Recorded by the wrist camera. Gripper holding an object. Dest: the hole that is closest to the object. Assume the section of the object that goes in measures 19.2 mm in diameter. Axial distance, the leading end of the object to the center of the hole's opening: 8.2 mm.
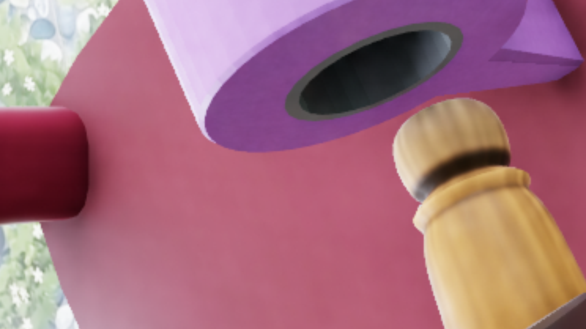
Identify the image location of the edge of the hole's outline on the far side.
(390, 96)

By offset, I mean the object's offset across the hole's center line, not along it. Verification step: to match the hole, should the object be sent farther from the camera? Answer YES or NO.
NO

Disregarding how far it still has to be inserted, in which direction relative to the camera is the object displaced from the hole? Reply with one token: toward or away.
away

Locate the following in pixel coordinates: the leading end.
(440, 124)

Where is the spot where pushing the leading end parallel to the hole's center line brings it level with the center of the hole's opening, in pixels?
(419, 80)

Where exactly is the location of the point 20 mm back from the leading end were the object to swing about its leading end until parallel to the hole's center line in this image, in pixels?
(494, 234)

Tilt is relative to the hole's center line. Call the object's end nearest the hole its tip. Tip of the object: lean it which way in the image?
Left

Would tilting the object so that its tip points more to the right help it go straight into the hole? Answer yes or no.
no

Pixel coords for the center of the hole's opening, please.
(377, 75)

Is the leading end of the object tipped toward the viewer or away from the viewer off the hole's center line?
away

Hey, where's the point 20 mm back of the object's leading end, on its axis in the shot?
(485, 233)

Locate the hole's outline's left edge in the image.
(302, 109)

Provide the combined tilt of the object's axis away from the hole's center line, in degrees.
15
